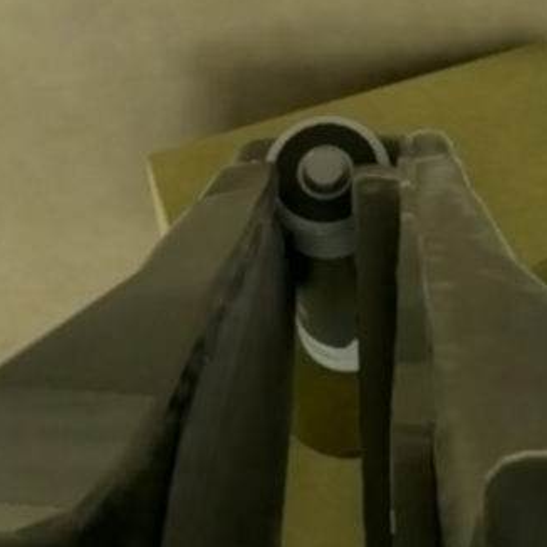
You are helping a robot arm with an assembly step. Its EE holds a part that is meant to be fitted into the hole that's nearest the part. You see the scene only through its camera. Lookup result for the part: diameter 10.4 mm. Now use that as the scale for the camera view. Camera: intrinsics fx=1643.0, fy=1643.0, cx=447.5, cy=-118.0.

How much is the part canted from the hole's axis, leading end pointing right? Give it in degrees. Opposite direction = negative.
1
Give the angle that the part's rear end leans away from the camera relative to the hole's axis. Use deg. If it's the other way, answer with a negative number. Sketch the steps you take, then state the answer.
If it were straight, the part would be seen about 34° from end-on
It's seen about 17° from end-on
Its rear end leans 34 - 17 = 17° toward the camera, so its leading end points away from the camera
Final answer: -17
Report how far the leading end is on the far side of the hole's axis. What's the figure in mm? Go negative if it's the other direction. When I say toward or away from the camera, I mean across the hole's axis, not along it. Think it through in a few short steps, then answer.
Leading end at (349, 322), hole at (352, 389)
Gap along the axis ≈ 5.2 mm
Pushed straight in, it lands at (351, 350)
Its miss has a component of 38.9 px away from the camera
Scale that way ≈ 8.39 px/mm
Offset = 38.9 / 8.39 = 4.6 mm
Final answer: 4.6
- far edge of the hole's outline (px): (347, 325)
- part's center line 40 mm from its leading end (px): (327, 182)
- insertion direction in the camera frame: [0.00, 0.75, 0.66]
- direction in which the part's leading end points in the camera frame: [-0.01, 0.52, 0.85]
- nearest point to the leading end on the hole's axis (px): (350, 361)
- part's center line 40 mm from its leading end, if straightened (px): (331, 61)
